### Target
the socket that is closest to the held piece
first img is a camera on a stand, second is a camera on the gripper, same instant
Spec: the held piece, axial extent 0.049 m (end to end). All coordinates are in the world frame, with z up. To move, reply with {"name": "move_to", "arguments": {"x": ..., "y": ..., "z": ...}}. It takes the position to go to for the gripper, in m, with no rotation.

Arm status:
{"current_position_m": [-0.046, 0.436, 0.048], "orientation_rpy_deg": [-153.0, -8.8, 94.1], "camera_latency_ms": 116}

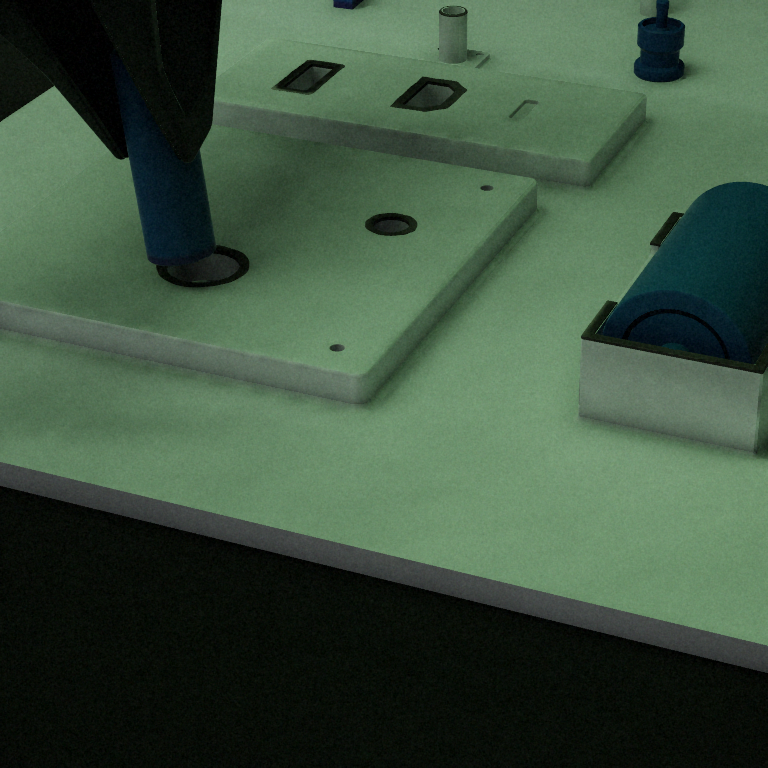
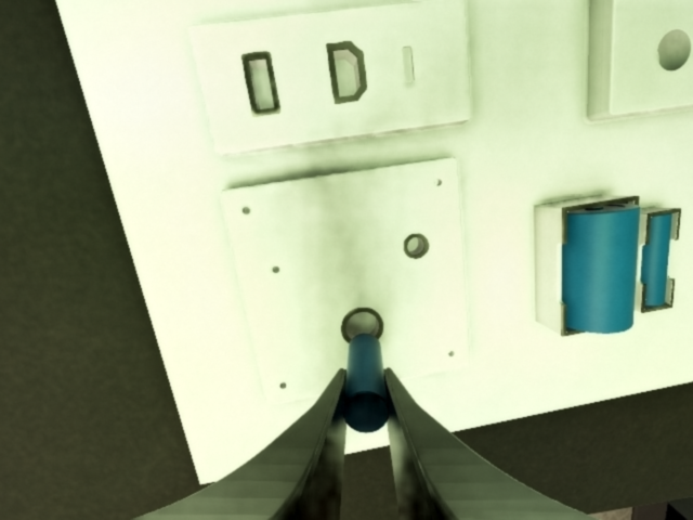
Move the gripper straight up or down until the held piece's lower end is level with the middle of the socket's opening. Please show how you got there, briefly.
Now at [-0.046, 0.436, 0.048]
Move by [0.000, 0.000, -0.006]
x: -0.046 + 0.000 = -0.046
y: 0.436 + 0.000 = 0.436
z: 0.048 - 0.006 = 0.042
=> {"name": "move_to", "arguments": {"x": -0.046, "y": 0.436, "z": 0.042}}
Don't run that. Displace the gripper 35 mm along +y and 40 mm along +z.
{"name": "move_to", "arguments": {"x": -0.046, "y": 0.471, "z": 0.088}}
